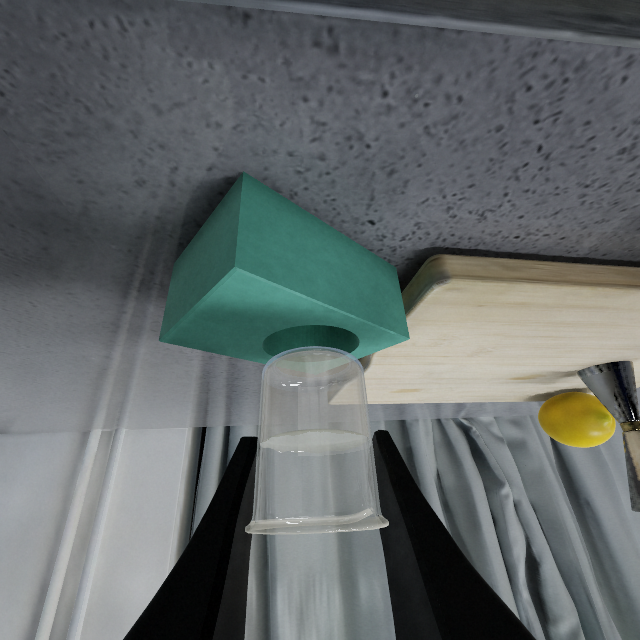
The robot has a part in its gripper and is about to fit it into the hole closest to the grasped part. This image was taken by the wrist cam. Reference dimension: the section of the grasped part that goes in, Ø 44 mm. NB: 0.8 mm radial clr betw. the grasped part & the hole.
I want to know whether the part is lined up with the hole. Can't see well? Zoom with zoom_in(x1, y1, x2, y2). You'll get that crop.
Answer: zoom_in(140, 260, 460, 580)
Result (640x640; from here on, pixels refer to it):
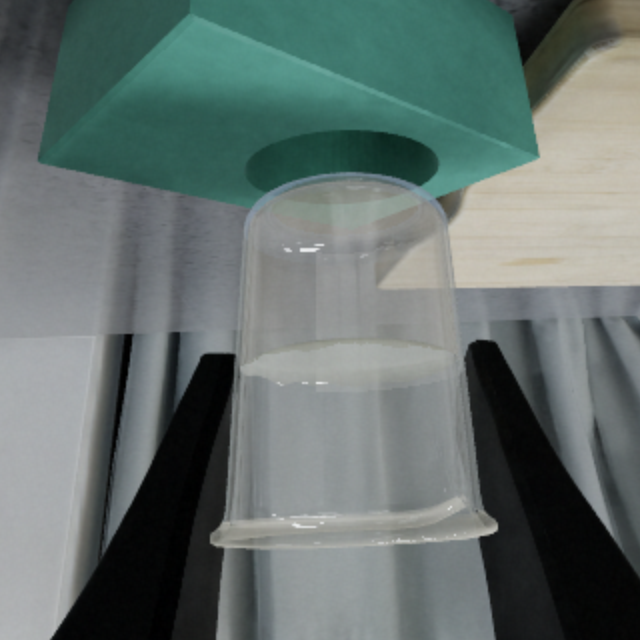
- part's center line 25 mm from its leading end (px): [348, 323]
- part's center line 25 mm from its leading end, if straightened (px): [350, 325]
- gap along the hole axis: 10.6 mm
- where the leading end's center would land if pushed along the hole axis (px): [343, 164]
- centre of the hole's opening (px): [342, 172]
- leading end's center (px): [345, 208]
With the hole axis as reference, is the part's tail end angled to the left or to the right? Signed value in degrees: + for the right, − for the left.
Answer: -0.7
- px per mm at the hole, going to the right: 4.2
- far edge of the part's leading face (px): [346, 240]
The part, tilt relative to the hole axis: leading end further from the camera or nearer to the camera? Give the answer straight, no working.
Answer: further
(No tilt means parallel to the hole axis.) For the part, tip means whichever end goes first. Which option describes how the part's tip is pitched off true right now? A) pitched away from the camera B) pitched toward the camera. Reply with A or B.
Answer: A
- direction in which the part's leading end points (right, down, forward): [-0.04, -0.85, 0.52]
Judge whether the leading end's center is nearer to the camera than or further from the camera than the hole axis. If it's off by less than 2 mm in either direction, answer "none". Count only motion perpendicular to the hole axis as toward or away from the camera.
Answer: nearer
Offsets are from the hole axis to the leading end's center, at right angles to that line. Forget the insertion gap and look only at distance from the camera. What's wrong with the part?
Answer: Too close to the camera.
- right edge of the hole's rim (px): [438, 168]
